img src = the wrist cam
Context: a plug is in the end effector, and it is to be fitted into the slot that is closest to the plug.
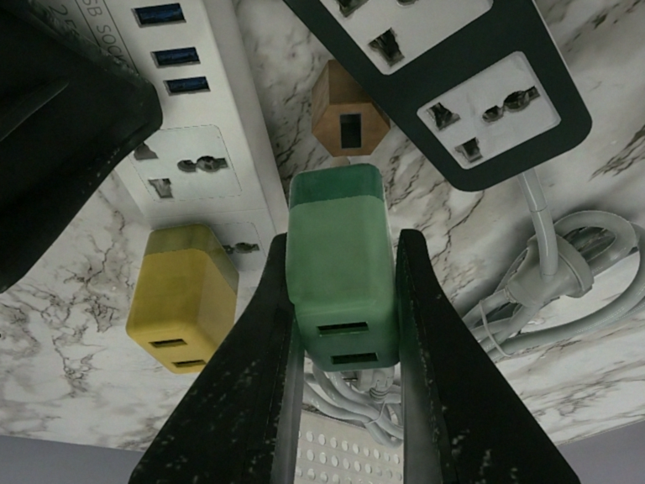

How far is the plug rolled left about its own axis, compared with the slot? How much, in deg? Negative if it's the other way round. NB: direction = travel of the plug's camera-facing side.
8
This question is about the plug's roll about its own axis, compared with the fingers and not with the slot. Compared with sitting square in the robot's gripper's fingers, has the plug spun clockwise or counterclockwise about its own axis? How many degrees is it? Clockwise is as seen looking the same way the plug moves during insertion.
Counterclockwise, 10 degrees
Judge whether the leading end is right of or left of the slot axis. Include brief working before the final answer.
Leading end at (343, 171), slot at (350, 131)
Gap along the axis ≈ 13.0 mm
Pushed straight in, it lands at (342, 144)
Its miss has a component of 8.9 px left
Scale that way ≈ 2.93 px/mm
Offset = 8.9 / 2.93 = 3.0 mm
Final answer: Left
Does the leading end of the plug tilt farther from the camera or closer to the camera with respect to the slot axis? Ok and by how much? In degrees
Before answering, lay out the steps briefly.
Leading end at (343, 171)
50 mm back along its center line: (347, 303)
If it were straight, that would be at (348, 303)
The difference has a component of 0.6 px farther from the camera
At about 1.82 px/mm, that's 0.6 / 1.82 = 0.3 mm
Its rear end leans asin(0.3 / 50) = 0° that way
Final answer: 0 degrees
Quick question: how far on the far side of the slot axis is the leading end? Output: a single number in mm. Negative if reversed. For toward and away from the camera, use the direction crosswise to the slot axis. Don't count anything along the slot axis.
5.4
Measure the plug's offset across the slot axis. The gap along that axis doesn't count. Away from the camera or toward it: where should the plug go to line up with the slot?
Toward it
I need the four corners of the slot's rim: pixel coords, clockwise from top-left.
(339, 114), (361, 113), (361, 147), (341, 148)
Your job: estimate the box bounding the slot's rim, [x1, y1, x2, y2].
[339, 113, 361, 148]
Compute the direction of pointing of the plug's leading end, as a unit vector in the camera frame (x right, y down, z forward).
[0.00, -0.81, 0.59]
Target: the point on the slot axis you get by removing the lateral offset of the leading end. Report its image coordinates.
(352, 158)
